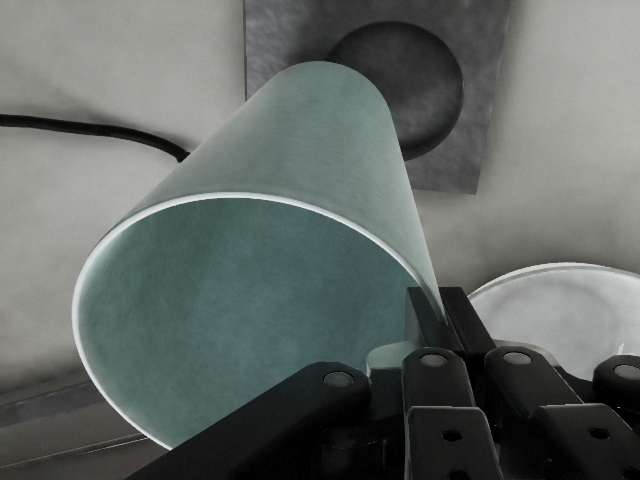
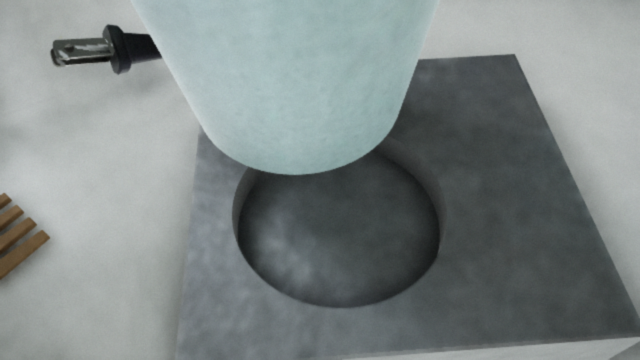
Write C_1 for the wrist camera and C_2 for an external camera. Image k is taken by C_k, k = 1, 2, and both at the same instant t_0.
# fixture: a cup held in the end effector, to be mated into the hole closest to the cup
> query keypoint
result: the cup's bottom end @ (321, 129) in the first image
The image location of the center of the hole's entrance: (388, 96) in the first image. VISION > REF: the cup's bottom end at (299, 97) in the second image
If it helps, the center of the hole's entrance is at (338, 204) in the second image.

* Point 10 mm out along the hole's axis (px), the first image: (387, 105)
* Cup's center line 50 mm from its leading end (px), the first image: (304, 191)
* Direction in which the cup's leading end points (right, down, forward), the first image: [0.12, -0.55, 0.83]
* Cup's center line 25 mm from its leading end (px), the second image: (293, 21)
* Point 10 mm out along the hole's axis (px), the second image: (339, 184)
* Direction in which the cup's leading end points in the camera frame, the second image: [0.02, 0.58, 0.82]
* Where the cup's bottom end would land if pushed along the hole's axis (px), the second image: (302, 139)
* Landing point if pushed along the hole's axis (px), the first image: (326, 112)
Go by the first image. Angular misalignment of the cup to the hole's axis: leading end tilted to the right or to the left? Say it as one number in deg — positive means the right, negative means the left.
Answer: -1
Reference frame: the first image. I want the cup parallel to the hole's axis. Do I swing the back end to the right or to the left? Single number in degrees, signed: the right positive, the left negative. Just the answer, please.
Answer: -1
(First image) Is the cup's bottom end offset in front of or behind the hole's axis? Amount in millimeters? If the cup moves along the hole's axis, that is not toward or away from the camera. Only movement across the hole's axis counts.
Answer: Behind, 12 mm
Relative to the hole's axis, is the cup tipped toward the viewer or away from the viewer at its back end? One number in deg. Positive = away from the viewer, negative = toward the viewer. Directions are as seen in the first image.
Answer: 1
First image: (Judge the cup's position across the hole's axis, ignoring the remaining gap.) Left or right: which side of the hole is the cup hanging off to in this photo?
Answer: left
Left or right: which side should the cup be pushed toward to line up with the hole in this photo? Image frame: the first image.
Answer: right
